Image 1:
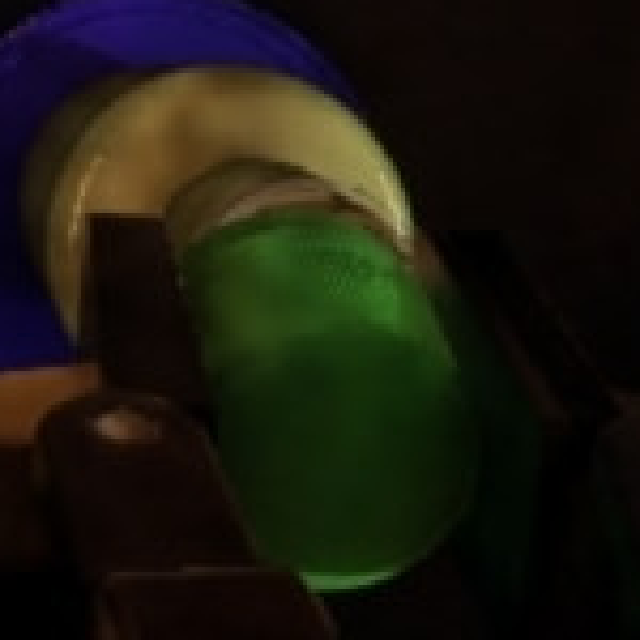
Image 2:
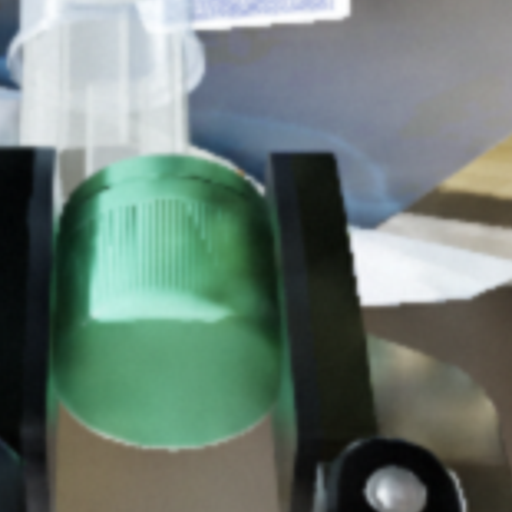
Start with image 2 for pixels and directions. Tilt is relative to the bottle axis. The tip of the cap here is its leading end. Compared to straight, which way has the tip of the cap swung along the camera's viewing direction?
Away from the camera
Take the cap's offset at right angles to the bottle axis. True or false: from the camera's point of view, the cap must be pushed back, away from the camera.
True
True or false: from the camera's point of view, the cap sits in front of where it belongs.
True
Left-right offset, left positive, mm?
-7 mm
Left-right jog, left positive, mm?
7 mm
